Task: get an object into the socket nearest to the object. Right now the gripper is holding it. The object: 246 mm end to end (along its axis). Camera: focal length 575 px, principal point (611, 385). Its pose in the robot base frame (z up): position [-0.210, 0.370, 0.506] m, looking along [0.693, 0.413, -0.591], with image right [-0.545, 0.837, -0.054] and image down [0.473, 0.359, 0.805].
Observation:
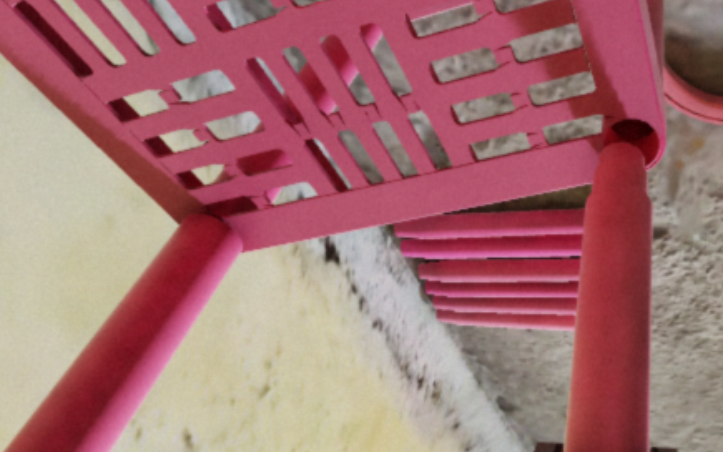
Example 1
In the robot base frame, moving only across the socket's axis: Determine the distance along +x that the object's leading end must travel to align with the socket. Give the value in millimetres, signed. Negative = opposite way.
-6.0
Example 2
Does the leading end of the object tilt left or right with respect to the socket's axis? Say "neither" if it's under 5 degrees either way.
neither
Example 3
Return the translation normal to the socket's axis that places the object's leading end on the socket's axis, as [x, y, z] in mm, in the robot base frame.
[-6.0, 0.5, 0.0]
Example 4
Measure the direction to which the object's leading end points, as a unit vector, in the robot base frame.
[-0.12, -0.09, -0.99]
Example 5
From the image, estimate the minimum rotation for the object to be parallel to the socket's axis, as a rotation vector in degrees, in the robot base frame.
[5, -7, 0]
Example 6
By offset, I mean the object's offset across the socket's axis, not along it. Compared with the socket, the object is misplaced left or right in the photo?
Left
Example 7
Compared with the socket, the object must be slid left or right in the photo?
Right
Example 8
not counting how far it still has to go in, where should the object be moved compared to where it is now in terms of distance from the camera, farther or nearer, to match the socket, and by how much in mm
nearer, 4.9 mm
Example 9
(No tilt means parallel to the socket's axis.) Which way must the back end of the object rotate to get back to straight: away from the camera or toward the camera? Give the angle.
Toward the camera, 9°
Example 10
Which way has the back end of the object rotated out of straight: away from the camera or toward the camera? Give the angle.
Away from the camera, 9°
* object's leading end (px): (621, 161)
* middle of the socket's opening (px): (631, 145)
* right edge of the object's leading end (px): (644, 163)
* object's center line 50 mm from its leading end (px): (616, 262)
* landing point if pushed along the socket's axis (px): (621, 156)
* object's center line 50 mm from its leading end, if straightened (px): (614, 247)
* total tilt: 9 degrees
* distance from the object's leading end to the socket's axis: 6.0 mm
